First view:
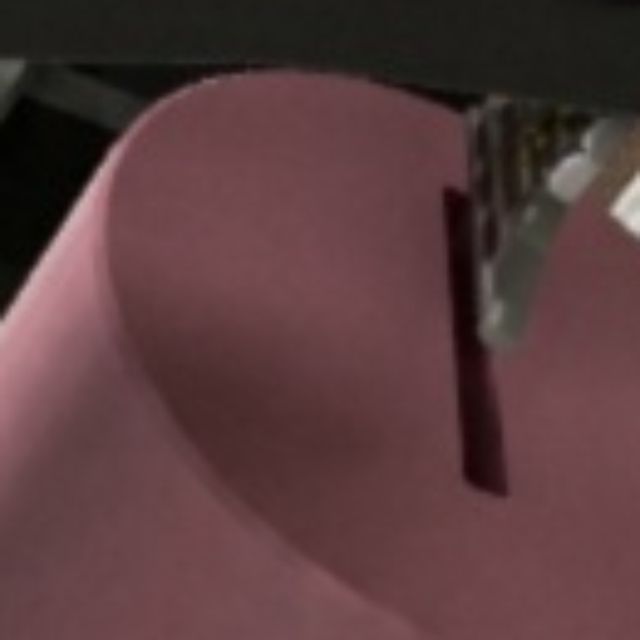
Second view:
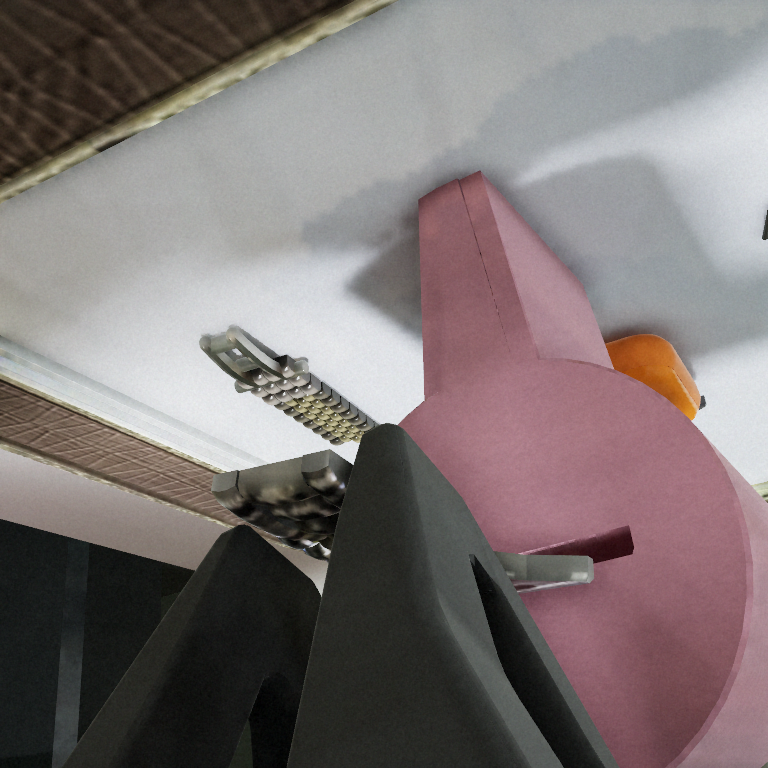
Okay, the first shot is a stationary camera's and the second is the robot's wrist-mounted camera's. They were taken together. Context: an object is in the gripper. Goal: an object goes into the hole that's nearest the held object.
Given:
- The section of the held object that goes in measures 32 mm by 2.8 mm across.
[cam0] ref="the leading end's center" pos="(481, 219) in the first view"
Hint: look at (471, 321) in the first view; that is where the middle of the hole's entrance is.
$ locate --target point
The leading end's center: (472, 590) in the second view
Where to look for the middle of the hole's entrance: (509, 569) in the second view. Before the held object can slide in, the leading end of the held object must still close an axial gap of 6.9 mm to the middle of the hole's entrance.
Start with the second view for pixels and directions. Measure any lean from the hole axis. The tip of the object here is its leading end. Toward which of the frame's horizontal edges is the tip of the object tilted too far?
Toward the bottom edge

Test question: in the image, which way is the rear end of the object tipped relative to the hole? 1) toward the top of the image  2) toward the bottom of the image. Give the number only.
1

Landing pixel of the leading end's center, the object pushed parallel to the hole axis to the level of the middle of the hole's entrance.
(498, 598)

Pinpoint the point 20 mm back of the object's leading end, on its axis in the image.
(367, 540)

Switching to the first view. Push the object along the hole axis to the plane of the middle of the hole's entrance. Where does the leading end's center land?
(433, 288)

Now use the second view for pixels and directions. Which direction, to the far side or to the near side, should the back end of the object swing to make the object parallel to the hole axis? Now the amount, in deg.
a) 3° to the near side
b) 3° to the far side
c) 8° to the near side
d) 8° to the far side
c

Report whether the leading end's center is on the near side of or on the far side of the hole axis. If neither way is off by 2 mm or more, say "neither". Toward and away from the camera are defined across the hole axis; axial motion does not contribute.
neither

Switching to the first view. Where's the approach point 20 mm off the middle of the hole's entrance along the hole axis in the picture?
(616, 119)

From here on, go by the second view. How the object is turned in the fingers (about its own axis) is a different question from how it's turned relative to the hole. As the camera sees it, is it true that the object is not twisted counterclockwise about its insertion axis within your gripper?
Yes

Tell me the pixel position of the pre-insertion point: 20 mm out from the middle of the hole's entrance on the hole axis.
(429, 539)

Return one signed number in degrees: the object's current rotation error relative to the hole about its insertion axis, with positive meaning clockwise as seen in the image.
6

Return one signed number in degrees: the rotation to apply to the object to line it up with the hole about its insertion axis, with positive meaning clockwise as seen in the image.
-6

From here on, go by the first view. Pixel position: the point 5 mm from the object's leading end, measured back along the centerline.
(523, 170)

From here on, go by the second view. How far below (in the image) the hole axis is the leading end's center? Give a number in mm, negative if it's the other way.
3.9
